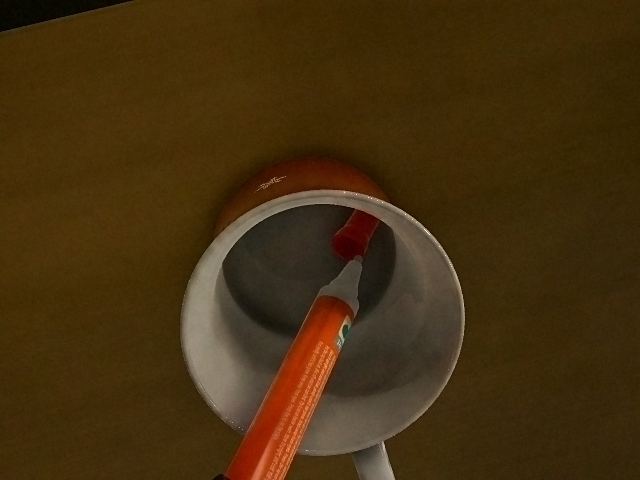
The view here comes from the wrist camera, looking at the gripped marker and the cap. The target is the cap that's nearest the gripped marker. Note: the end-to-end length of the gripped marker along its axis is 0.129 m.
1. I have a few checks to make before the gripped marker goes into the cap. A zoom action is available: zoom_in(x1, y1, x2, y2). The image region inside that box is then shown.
zoom_in(290, 210, 390, 310)
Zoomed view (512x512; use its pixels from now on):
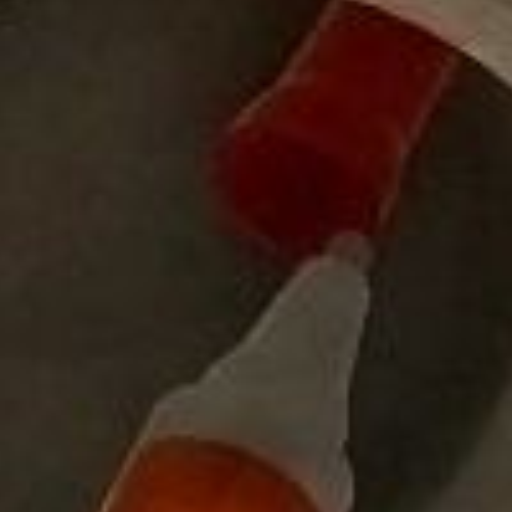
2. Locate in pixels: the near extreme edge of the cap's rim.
[321, 149]
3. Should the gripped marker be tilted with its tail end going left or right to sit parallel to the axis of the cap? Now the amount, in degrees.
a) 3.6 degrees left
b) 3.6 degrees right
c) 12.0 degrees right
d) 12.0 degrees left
a
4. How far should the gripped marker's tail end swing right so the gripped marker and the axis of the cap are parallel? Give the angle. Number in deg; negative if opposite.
-3.6
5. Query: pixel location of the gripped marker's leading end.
[354, 242]
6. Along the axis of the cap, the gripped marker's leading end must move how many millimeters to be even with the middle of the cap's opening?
4.4 mm
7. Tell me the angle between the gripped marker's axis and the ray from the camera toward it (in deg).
47.5 degrees
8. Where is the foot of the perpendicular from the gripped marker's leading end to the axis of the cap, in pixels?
[274, 228]
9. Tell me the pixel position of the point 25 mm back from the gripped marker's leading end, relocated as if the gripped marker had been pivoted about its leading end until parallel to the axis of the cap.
[229, 455]
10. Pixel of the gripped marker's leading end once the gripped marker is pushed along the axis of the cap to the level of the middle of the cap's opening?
[374, 207]
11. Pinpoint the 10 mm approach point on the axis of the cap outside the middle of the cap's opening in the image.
[247, 272]
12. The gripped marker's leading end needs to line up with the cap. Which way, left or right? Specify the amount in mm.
Left, 6.2 mm
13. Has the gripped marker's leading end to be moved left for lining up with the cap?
Yes
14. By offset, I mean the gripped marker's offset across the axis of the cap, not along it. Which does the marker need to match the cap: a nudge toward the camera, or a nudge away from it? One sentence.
It needs a nudge away from the camera.
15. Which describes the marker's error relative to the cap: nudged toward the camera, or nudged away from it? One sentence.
It's nudged toward the camera.
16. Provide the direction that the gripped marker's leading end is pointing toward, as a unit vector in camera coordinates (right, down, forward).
[0.37, -0.64, 0.67]
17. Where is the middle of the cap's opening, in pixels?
[295, 194]
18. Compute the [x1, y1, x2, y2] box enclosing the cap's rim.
[226, 134, 366, 251]
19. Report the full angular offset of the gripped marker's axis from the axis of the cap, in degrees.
3.8 degrees
